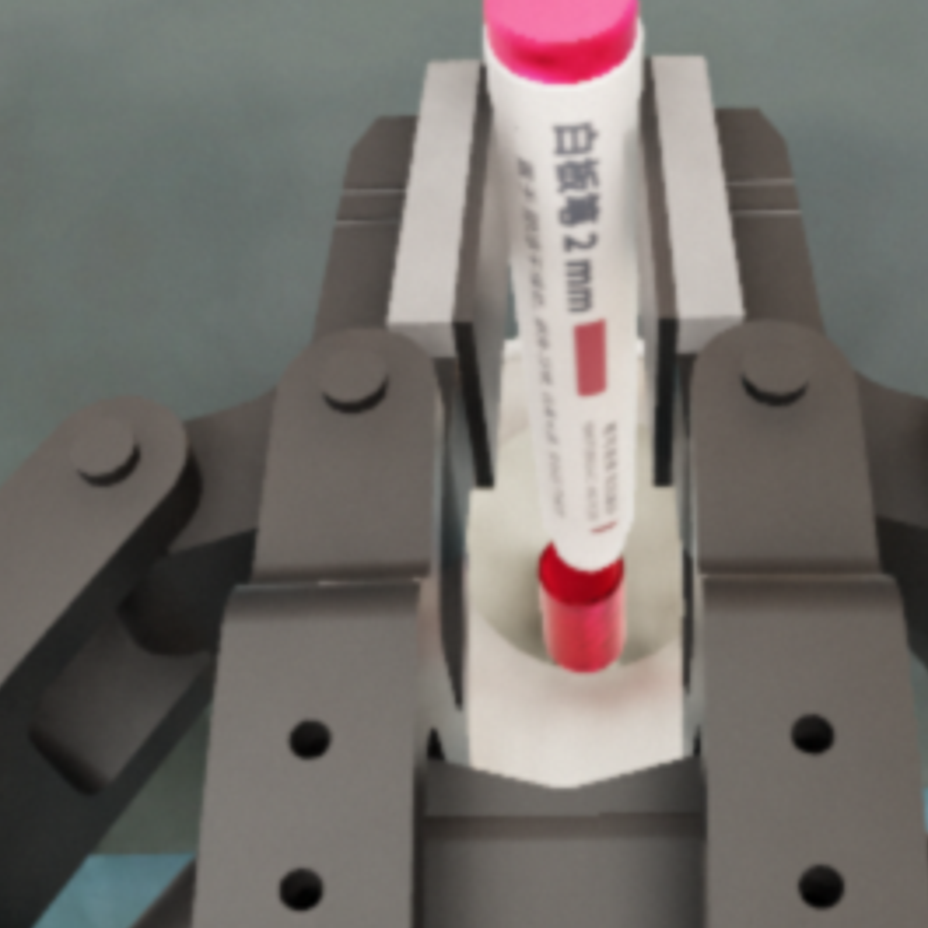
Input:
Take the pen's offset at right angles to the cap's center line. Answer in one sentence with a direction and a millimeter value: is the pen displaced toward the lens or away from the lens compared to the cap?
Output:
It is displaced 1.6 mm toward the lens.
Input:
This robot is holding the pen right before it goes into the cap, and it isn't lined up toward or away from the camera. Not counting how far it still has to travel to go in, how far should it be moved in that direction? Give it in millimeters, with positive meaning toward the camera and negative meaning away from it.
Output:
-1.6 mm
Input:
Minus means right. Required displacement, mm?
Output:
1.8 mm
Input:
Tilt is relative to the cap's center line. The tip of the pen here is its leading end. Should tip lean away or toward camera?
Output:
toward
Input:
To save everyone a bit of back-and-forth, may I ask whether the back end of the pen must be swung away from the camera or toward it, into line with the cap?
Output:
Away
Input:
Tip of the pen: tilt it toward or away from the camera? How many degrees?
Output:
Toward, 7°
